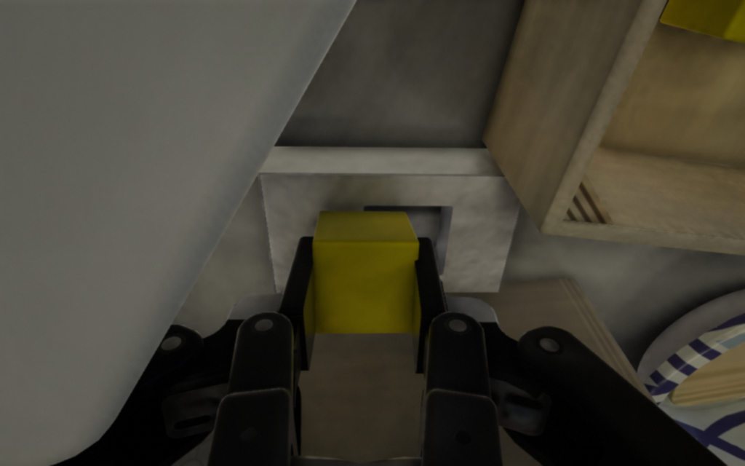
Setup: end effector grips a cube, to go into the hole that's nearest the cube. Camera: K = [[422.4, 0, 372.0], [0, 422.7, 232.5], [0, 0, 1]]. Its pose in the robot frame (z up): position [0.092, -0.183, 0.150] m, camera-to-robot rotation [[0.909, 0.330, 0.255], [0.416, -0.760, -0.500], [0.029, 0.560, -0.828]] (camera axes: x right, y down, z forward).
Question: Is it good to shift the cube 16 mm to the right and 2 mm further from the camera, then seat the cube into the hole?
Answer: Not yet. Swing the cube's tail end 3 degrees to the left and 14 degrees further from the camera, pivoting on its leading end. Then make that move, and guide it straight in.
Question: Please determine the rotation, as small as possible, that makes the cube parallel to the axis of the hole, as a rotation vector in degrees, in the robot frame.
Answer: [14, 5, 0]
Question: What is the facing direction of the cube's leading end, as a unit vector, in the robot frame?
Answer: [0.08, -0.24, -0.97]
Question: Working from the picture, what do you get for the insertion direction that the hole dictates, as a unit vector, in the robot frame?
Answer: [0.00, 0.00, -1.00]
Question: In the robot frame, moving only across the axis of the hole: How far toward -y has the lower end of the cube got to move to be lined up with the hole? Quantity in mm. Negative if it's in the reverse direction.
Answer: -6
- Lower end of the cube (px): [362, 250]
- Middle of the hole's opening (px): [405, 242]
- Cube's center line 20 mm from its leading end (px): [364, 274]
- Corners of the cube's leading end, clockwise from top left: [319, 209], [406, 210], [401, 288], [320, 288]
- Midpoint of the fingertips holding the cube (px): [365, 262]
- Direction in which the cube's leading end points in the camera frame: [-0.06, -0.34, 0.94]
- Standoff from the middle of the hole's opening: 6 mm
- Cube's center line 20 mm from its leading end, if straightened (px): [362, 288]
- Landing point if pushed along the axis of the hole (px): [361, 241]
